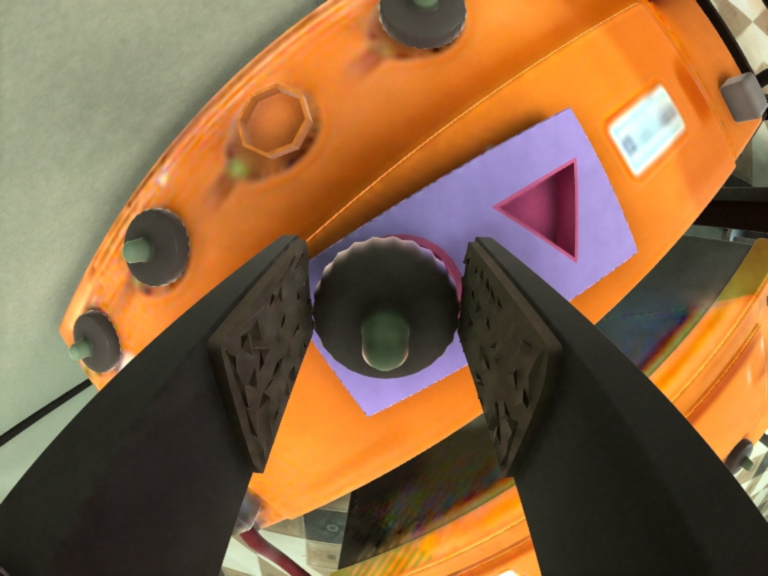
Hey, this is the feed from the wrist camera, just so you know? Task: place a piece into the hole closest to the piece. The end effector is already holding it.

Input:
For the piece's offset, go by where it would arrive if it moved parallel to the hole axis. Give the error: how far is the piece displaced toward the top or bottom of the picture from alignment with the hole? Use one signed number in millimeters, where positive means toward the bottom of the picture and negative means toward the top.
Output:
-4.9 mm

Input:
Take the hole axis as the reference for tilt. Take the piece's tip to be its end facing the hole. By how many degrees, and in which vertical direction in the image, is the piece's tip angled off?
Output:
11° up

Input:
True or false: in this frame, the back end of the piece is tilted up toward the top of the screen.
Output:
False

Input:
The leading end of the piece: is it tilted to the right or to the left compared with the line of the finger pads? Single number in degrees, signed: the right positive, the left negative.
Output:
0

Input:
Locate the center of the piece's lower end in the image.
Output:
[386, 303]

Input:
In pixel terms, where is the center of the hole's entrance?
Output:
[399, 301]

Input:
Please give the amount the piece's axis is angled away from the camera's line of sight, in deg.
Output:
26°

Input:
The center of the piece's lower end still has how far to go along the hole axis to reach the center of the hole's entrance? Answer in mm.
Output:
Hard to tell when looking along the axis: about 20 to 32 mm. A look from the side would settle it.

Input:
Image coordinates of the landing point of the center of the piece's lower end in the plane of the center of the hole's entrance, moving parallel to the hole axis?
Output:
[388, 286]
